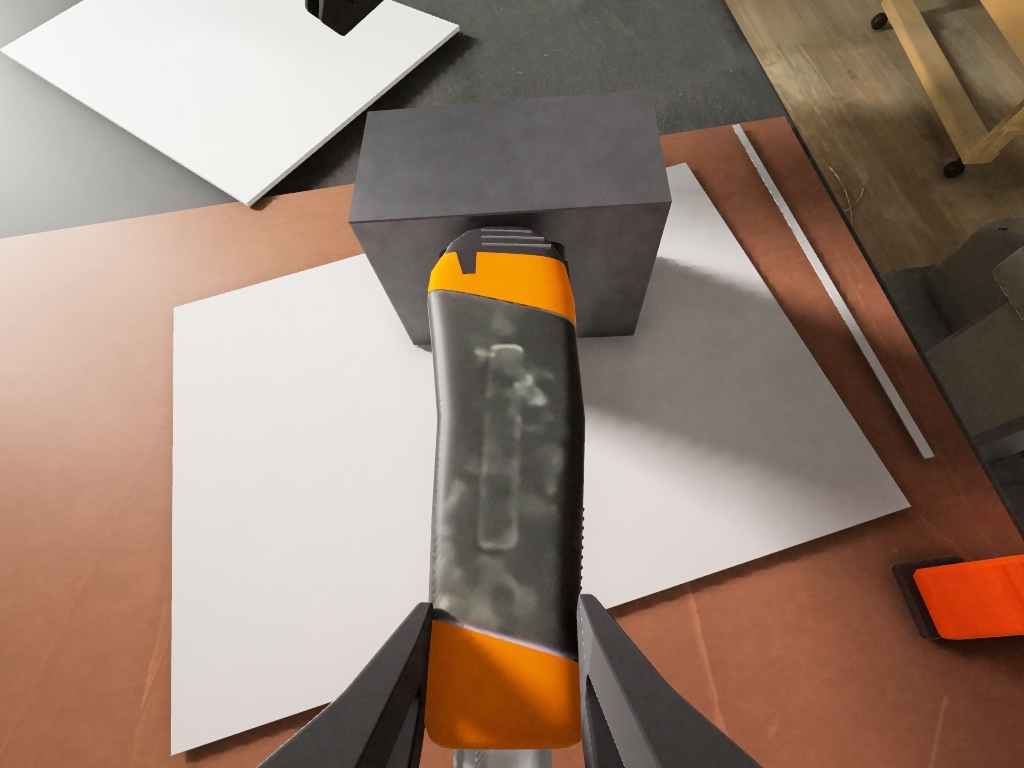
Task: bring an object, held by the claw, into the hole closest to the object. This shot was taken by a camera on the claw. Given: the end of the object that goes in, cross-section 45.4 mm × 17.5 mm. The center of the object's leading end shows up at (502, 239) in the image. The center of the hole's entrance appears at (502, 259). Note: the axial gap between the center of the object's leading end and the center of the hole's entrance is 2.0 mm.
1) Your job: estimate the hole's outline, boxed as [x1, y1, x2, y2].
[439, 240, 565, 276]

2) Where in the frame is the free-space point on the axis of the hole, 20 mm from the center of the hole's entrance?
(502, 305)

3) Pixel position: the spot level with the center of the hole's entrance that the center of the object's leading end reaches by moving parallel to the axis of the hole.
(502, 235)

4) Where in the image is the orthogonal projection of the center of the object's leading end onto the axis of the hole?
(502, 263)

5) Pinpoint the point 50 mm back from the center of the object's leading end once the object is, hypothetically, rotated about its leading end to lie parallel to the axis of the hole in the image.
(502, 370)

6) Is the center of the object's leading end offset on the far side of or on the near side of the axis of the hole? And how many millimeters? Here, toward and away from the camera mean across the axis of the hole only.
near side, 12.9 mm

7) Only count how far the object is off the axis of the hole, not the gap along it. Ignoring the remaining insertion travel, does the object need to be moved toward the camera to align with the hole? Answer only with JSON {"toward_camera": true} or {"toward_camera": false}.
{"toward_camera": false}

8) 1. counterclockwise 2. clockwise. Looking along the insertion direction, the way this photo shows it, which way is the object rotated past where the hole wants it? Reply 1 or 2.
2

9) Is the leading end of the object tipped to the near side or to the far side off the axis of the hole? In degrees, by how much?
far side, 5°

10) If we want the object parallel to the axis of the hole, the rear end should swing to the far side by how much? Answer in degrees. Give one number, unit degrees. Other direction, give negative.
+5

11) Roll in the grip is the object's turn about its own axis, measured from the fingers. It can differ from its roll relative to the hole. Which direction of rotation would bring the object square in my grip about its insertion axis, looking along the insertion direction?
Clockwise
